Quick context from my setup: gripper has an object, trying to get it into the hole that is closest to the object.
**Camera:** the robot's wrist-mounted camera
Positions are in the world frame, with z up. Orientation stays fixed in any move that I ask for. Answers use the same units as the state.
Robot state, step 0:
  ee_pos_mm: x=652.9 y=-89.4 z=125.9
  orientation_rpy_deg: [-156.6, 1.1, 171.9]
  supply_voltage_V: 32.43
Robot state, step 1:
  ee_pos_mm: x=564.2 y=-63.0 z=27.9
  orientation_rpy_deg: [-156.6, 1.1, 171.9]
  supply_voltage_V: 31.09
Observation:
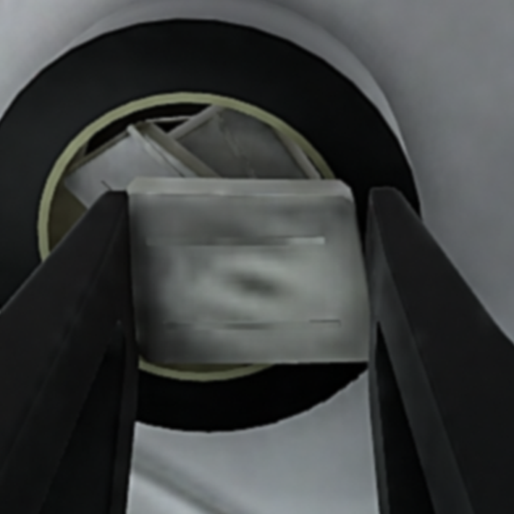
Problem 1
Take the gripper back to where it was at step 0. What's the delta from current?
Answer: x=88.7 y=-26.4 z=98.0
